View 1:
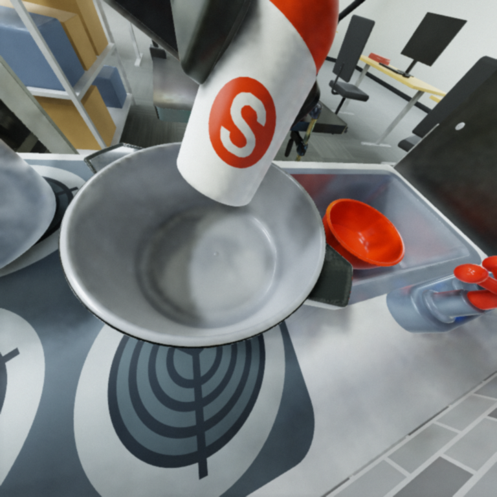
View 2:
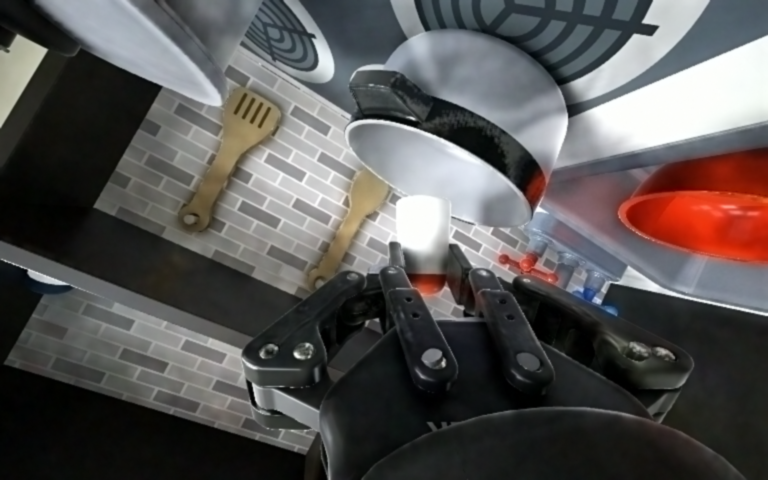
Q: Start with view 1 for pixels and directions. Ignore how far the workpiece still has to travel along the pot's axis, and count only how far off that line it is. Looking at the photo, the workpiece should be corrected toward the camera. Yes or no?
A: Yes
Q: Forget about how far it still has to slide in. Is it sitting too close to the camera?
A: No
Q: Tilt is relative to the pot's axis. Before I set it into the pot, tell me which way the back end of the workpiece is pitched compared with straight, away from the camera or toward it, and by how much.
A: Away from the camera by 14°
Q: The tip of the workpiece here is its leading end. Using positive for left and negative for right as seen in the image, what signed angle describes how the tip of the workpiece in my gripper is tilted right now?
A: 22°
